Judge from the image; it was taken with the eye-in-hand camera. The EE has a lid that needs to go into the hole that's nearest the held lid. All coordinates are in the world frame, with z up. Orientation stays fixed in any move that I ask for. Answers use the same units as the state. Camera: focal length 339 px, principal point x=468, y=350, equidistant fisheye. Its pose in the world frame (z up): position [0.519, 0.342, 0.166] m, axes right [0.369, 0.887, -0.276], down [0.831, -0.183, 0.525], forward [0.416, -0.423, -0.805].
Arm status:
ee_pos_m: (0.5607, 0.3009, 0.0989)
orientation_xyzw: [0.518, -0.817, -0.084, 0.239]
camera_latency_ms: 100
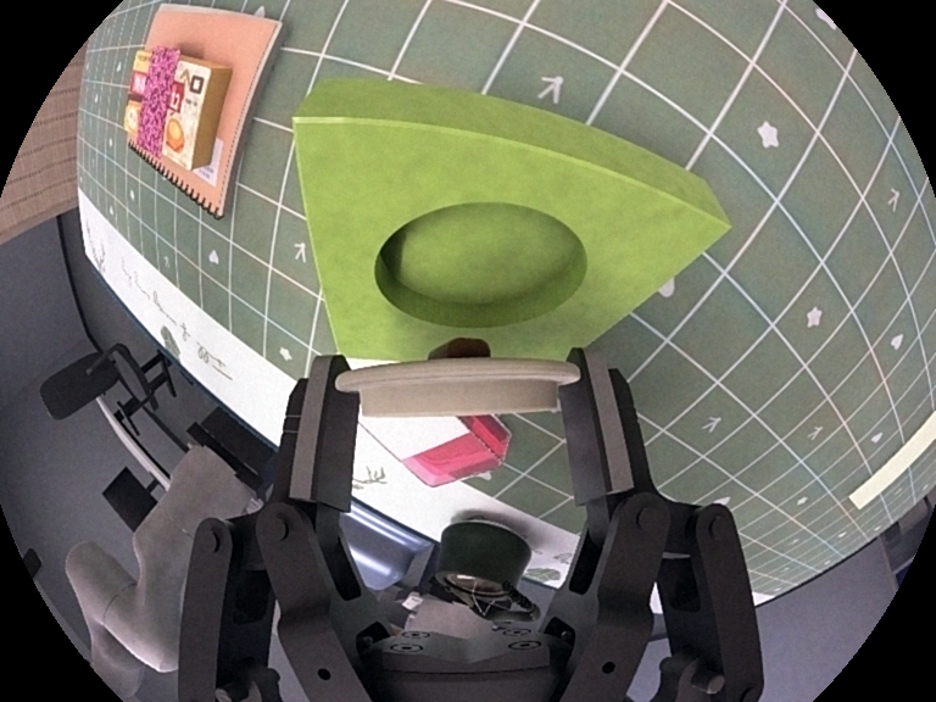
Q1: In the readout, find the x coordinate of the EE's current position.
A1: 0.5607
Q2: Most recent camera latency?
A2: 100 ms
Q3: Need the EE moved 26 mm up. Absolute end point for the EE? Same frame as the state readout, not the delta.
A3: (0.5607, 0.3009, 0.1249)
